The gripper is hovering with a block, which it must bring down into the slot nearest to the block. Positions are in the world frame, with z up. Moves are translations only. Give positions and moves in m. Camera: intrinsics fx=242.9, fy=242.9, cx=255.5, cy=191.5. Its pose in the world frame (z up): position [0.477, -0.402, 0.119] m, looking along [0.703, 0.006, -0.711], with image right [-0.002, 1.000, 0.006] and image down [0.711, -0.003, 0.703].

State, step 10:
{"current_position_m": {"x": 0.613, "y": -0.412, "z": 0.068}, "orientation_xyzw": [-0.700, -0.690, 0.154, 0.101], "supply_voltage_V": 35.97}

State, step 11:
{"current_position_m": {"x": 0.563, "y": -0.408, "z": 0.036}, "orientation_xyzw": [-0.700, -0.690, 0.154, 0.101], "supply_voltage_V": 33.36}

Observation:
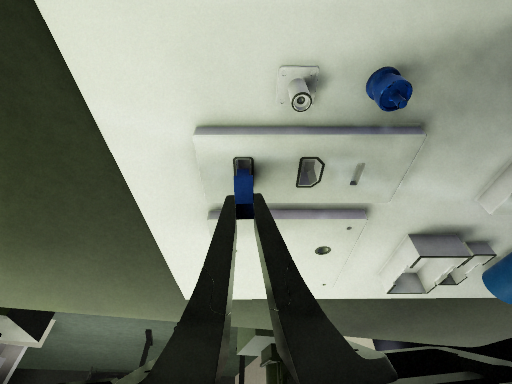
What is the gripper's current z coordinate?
0.036 m
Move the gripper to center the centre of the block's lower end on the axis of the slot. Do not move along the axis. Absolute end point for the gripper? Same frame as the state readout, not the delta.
{"x": 0.559, "y": -0.408, "z": 0.036}
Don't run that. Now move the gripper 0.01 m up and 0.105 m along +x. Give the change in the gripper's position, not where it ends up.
{"x": 0.105, "y": 0.000, "z": 0.010}
